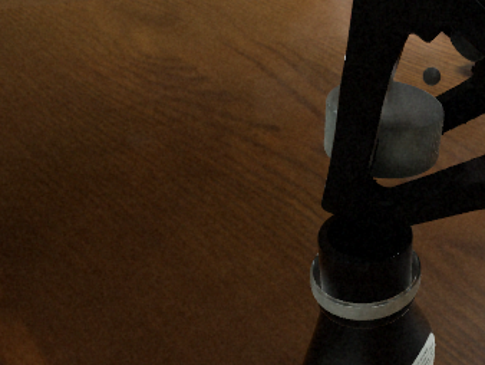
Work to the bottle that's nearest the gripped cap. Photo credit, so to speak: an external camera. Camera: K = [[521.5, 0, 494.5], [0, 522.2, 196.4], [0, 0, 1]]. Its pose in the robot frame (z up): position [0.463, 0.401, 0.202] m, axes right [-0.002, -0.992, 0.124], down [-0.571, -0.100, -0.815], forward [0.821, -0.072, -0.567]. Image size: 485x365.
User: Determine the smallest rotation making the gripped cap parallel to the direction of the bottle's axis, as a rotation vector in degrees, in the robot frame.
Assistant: [-4, -1, 0]
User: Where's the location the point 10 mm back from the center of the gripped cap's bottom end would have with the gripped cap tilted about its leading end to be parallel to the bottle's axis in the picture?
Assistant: (382, 114)
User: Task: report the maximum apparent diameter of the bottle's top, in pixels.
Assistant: 96 px
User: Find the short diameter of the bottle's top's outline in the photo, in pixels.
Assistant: 59 px
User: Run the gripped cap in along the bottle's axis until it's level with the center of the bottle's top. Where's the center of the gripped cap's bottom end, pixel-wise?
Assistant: (382, 198)
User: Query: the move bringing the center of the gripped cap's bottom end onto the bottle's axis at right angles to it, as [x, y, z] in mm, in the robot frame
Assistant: [-16.1, 1.6, 0.0]
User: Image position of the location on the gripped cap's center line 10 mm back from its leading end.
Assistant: (385, 114)
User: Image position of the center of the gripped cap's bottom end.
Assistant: (382, 147)
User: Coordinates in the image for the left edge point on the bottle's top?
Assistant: (316, 233)
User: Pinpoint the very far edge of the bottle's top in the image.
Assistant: (366, 204)
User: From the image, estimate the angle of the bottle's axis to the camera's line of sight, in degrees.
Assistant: 51 degrees
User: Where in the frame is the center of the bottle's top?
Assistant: (365, 232)
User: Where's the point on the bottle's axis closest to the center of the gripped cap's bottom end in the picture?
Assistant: (364, 179)
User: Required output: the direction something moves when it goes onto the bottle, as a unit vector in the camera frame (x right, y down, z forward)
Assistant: [-0.12, 0.81, 0.57]
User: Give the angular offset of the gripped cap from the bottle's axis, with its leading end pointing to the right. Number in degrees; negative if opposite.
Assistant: -4
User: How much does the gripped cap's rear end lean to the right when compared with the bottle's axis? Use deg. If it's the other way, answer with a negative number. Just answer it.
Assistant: +4
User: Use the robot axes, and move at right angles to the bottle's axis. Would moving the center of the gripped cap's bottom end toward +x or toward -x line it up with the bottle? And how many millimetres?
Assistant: -x, 16.1 mm
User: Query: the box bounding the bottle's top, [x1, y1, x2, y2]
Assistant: [317, 204, 412, 263]
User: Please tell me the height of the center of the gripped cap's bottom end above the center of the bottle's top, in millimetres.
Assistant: 16.8 mm
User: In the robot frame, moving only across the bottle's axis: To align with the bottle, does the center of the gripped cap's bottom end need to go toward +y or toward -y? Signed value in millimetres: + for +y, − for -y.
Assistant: +1.6
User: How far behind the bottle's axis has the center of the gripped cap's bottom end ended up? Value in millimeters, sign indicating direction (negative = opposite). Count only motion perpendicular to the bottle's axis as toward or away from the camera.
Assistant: +15.5
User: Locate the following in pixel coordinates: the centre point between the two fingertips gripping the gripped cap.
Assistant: (357, 179)
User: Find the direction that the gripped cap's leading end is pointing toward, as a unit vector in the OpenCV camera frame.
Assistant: [-0.20, 0.81, 0.55]
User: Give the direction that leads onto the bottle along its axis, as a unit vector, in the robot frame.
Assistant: [0.00, 0.00, -1.00]
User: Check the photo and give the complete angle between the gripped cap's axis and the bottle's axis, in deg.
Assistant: 4 degrees
